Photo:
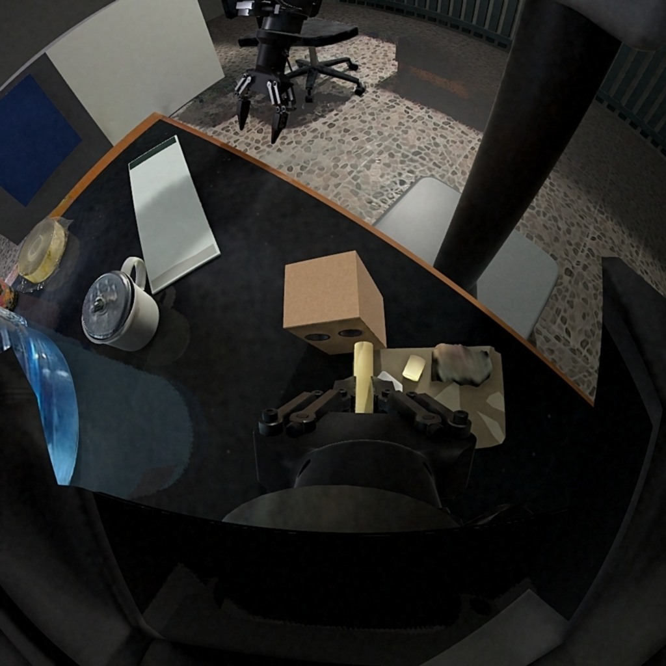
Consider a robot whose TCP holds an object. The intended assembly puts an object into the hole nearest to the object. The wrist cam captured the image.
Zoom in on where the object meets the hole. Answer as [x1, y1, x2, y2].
[300, 300, 420, 420]
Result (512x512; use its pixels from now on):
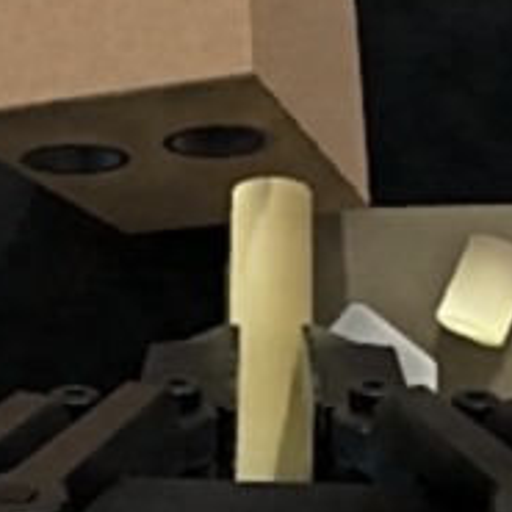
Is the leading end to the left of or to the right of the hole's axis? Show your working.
Leading end at (271, 192), hole at (219, 141)
Gap along the axis ≈ 9.6 mm
Pushed straight in, it lands at (269, 140)
Its miss has a component of 49.7 px to the right
Scale that way ≈ 5.56 px/mm
Offset = 49.7 / 5.56 = 8.9 mm
Answer: right
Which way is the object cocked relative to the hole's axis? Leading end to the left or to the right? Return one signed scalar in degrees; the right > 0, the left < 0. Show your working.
Leading end at (271, 192)
50 mm back along its center line: (268, 470)
If it were straight, that would be at (283, 474)
The difference has a component of 15.5 px to the left
At about 5.93 px/mm, that's 15.5 / 5.93 = 2.6 mm
Its tail end leans asin(2.6 / 50) = 3° that way, so its leading end points to the right
Answer: 3
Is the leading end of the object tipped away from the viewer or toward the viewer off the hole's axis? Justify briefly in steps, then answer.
If it were straight, the object would be seen about 76° from end-on
It's seen about 68° from end-on
Its tail end leans 76 - 68 = 8° toward the viewer, so its leading end points away from the viewer
Answer: away
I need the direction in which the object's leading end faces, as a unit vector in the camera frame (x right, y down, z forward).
[0.04, -0.91, 0.40]
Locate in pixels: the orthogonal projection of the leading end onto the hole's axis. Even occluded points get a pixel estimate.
(221, 193)
